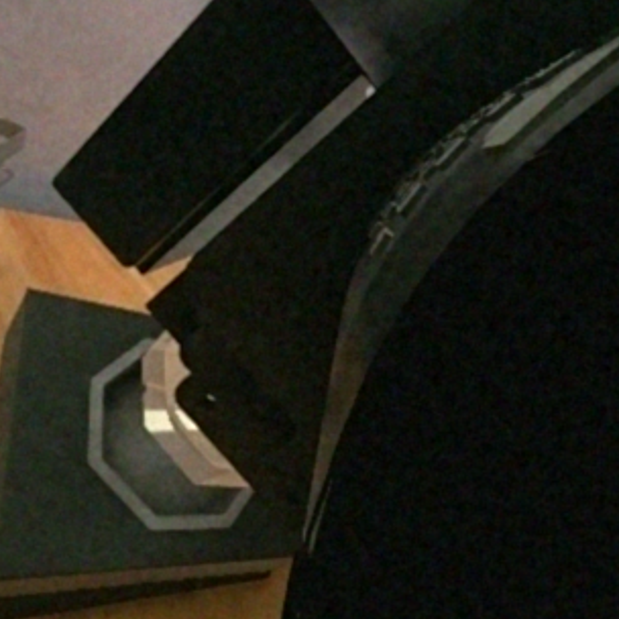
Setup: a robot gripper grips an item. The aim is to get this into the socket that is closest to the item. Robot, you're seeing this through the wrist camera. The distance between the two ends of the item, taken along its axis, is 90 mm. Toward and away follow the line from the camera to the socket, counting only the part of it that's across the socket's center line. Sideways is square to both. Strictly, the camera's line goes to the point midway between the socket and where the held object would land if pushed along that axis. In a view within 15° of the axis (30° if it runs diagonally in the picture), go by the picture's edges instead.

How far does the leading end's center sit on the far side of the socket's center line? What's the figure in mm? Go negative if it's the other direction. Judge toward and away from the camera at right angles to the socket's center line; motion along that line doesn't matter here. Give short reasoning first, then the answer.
Leading end at (215, 404), socket at (185, 427)
Gap along the axis ≈ 17.6 mm
Pushed straight in, it lands at (193, 420)
Its miss has a component of 10.7 px away from the camera
Scale that way ≈ 2.09 px/mm
Offset = 10.7 / 2.09 = 5.1 mm
Answer: +5.1

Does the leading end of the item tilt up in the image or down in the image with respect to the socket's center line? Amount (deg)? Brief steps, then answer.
Leading end at (215, 404)
10 mm back along its center line: (231, 393)
If it were straight, that would be at (228, 393)
The difference has a component of 1.6 px down in the image
At about 2.69 px/mm, that's 1.6 / 2.69 = 0.6 mm
Its rear end leans asin(0.6 / 10) = 3° that way, so its leading end points up in the image
Answer: 3° up

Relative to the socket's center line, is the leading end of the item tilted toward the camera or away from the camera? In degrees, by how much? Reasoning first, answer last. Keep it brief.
Leading end at (215, 404)
10 mm back along its center line: (231, 393)
If it were straight, that would be at (228, 393)
The difference has a component of 1.7 px away from the camera
At about 2.06 px/mm, that's 1.7 / 2.06 = 0.8 mm
Its rear end leans asin(0.8 / 10) = 5° that way, so its leading end points toward the camera
Answer: 5° toward

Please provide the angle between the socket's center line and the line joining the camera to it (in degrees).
34

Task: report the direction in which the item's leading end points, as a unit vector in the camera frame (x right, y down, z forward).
[-0.65, 0.48, 0.59]

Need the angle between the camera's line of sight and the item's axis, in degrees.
44
